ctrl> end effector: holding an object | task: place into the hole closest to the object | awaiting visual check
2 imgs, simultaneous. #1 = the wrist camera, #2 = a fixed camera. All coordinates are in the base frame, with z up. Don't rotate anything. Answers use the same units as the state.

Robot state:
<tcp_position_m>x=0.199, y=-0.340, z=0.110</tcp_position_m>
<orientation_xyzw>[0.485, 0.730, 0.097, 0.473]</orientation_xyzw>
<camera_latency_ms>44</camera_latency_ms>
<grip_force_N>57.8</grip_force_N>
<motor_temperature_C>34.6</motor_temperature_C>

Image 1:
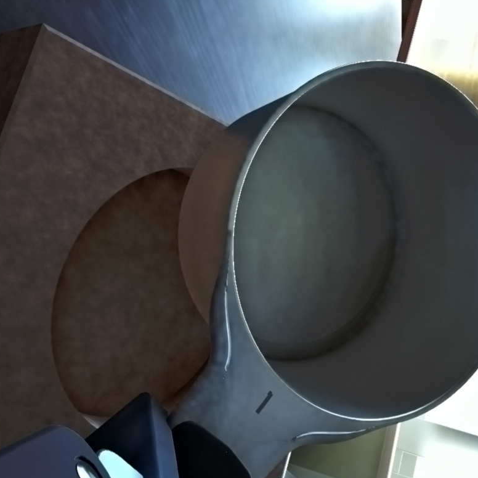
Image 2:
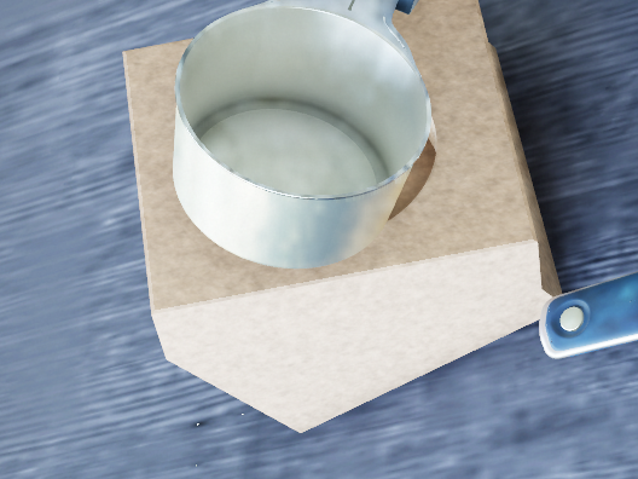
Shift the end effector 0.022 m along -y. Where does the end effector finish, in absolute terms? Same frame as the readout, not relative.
x=0.199, y=-0.362, z=0.110
